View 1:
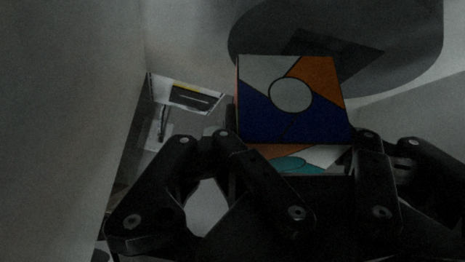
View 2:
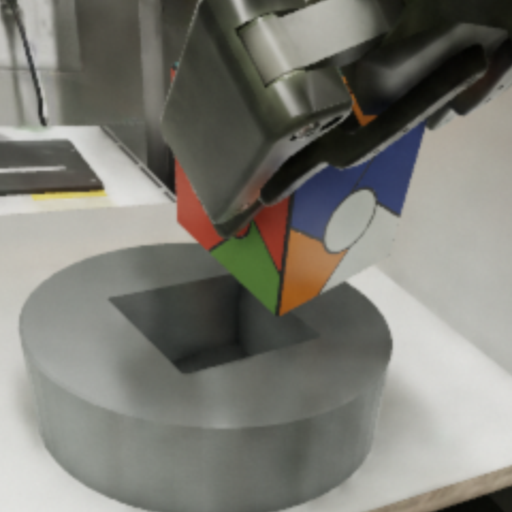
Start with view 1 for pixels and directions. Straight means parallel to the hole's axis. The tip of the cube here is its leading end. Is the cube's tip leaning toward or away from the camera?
It's leaning away from the camera.
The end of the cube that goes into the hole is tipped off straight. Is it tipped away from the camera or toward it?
away
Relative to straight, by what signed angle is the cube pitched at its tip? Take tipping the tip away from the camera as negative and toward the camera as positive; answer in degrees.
-12°
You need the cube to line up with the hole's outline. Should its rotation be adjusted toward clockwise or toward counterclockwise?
It should be adjusted toward clockwise.
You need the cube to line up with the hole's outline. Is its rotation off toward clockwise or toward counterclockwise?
It's off toward counterclockwise.
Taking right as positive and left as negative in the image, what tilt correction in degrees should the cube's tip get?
13°
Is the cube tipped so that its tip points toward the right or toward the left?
Its tip points toward the left.
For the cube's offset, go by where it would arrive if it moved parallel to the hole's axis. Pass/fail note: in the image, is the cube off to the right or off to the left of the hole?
Off to the left
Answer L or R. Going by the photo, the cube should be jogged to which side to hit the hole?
R
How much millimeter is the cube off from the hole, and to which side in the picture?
27.7 mm to the left
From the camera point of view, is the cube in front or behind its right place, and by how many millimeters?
In front, 10.4 mm
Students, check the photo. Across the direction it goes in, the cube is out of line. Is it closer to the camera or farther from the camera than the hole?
Closer
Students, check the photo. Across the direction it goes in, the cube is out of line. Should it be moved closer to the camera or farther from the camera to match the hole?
Farther
